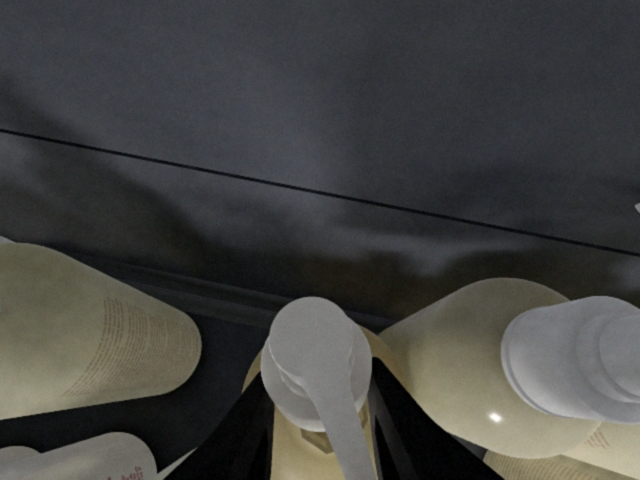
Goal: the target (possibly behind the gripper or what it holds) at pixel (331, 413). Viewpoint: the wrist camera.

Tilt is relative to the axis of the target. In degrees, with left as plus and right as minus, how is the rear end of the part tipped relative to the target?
+5°
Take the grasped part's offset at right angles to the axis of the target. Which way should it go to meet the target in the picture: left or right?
Right
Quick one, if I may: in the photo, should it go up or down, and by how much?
Down, 11 mm
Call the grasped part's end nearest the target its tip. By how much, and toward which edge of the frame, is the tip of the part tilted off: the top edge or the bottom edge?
13° toward the bottom edge
